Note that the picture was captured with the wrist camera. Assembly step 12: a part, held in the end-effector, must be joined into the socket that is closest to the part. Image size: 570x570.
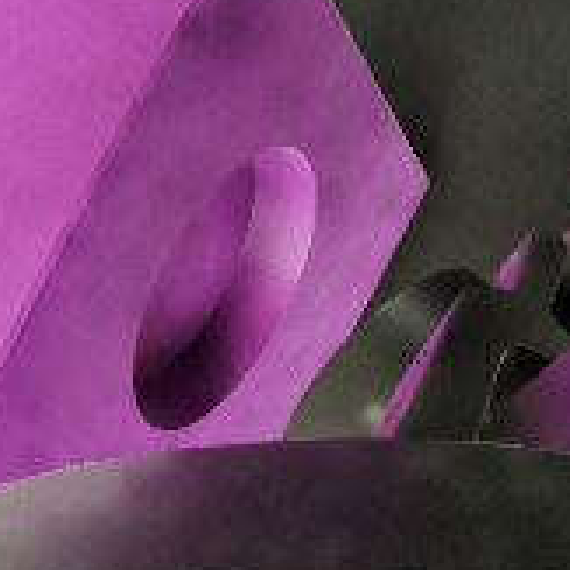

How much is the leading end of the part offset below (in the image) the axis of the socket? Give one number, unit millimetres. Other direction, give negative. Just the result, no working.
2.3
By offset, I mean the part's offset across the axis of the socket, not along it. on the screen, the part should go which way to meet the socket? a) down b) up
b
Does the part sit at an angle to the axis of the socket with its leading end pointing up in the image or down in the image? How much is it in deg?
Up, 13.0 deg
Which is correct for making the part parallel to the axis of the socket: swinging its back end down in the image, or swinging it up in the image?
Up
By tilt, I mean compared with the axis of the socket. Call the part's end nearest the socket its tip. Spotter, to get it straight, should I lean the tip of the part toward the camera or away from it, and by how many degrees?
Toward the camera, 6.9°
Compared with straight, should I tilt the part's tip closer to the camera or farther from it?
Closer to the camera.
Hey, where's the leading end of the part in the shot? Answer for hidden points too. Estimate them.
(381, 385)
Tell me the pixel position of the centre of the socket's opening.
(232, 292)
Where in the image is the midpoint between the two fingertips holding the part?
(468, 431)
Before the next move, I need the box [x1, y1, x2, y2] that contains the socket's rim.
[132, 147, 316, 430]
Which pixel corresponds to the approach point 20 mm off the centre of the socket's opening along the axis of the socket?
(332, 344)
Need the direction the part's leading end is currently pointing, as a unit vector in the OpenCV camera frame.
[-0.70, -0.59, 0.41]
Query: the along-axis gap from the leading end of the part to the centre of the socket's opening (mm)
29.9 mm
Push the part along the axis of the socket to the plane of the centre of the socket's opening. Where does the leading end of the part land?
(229, 306)
